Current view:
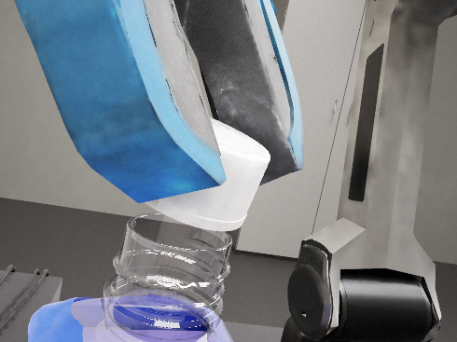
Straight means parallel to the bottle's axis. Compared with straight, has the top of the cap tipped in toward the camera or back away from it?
It has tipped 6 degrees in toward the camera.
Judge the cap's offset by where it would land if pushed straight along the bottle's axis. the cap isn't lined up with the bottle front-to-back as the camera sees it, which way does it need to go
forward, toward the camera
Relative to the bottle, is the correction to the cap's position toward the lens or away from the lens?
Toward the lens
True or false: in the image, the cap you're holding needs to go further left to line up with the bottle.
False
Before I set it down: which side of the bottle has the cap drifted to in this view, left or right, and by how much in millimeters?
Left, 0.8 millimeters
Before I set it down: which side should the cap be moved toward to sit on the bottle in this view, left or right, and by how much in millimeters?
Right, 0.8 millimeters
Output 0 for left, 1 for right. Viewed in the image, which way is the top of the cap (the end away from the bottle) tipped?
1
